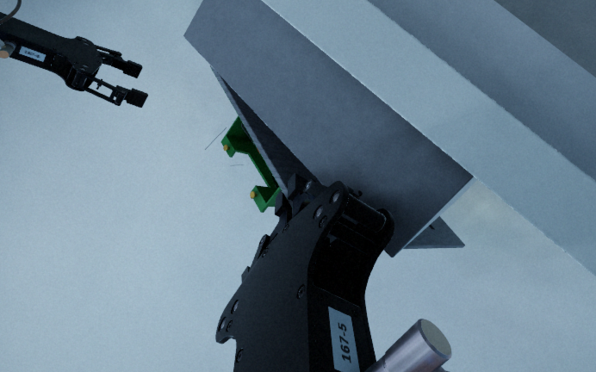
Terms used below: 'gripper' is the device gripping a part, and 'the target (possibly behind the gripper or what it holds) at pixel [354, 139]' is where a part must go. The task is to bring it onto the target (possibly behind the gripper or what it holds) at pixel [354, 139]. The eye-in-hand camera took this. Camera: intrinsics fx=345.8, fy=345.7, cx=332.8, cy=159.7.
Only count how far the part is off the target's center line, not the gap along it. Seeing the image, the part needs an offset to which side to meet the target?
The left
